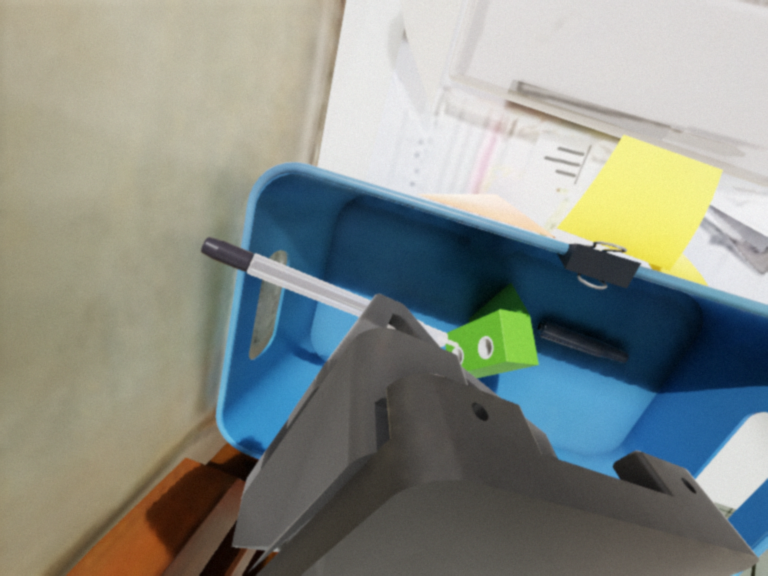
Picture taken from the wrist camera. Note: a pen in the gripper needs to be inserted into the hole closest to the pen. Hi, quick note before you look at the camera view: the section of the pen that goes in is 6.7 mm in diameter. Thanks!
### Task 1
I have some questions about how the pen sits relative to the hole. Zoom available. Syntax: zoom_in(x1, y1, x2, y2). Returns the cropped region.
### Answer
zoom_in(410, 300, 530, 420)
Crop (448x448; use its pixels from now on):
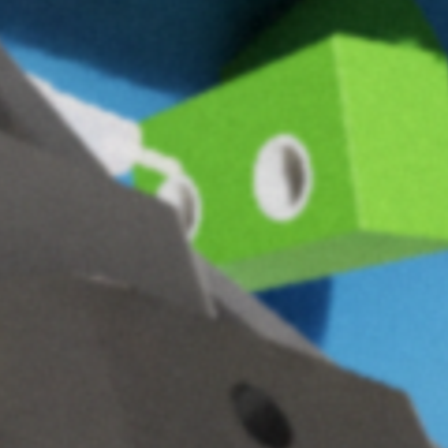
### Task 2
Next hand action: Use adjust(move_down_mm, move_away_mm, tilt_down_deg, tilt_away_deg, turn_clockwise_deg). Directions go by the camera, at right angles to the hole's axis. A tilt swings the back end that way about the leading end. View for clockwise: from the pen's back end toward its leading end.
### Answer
adjust(-0.8, 2.3, 12, 1, 0)
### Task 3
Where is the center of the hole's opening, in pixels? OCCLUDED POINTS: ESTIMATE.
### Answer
(281, 177)
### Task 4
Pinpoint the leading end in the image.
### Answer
(179, 170)
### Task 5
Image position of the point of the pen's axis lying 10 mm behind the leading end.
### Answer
(116, 145)
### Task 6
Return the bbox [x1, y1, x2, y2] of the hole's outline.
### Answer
[258, 143, 305, 212]
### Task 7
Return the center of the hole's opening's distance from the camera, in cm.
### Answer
17.7 cm
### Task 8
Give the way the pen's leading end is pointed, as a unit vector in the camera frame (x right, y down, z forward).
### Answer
[0.86, 0.37, 0.35]
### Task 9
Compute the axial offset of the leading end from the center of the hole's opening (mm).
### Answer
18.2
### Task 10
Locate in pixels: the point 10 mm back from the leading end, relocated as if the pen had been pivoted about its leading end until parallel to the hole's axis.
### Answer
(113, 162)
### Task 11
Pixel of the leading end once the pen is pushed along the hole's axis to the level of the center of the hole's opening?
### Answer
(293, 185)
